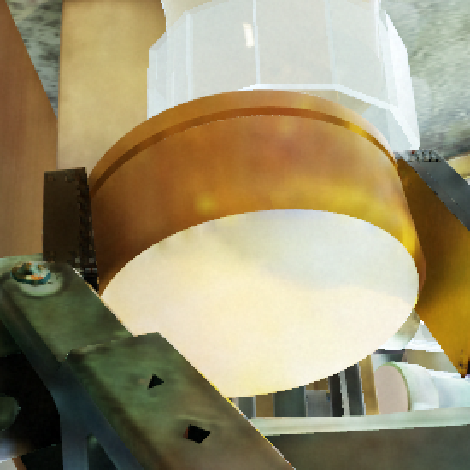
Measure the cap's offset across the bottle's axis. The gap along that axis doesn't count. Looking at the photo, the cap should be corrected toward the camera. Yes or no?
No
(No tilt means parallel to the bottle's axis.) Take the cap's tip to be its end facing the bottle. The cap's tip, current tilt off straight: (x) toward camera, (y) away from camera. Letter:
y
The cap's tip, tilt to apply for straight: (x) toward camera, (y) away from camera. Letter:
x
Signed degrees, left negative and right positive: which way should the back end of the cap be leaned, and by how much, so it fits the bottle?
-7°
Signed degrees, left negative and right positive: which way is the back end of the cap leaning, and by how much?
+7°
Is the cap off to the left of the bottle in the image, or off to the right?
It's off to the left.
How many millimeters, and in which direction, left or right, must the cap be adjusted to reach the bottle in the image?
8 mm, right
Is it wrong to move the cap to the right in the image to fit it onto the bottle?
No
